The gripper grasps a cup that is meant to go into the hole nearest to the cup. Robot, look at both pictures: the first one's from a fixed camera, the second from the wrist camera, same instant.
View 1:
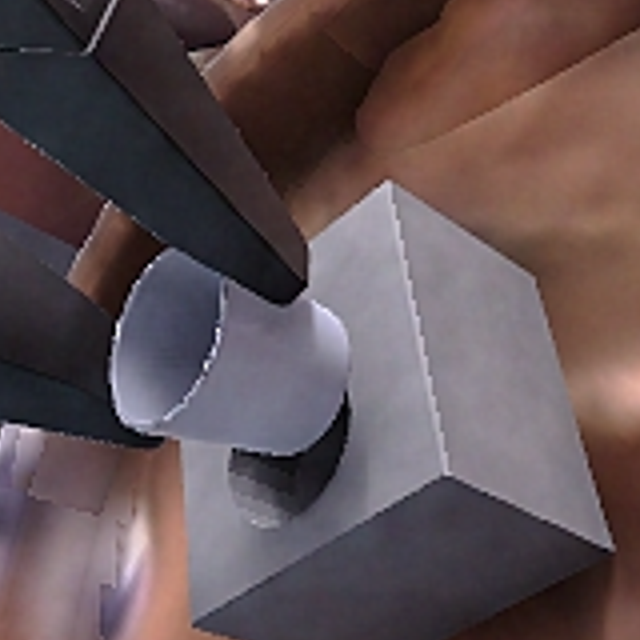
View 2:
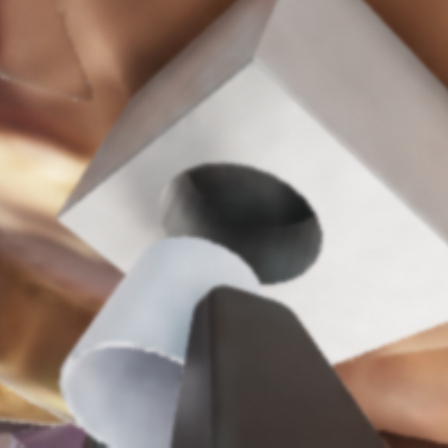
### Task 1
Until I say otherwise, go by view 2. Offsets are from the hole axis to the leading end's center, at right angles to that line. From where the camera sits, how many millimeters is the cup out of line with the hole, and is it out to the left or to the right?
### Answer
2 mm, to the left
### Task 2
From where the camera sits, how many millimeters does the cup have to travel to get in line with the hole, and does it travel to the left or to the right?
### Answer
2 mm, to the right
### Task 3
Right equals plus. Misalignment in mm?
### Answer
-2 mm
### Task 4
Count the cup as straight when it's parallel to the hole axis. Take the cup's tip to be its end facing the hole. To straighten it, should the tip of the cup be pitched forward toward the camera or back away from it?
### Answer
The tip should be pitched forward toward the camera.
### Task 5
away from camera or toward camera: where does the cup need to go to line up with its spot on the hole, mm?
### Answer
toward camera, 8 mm
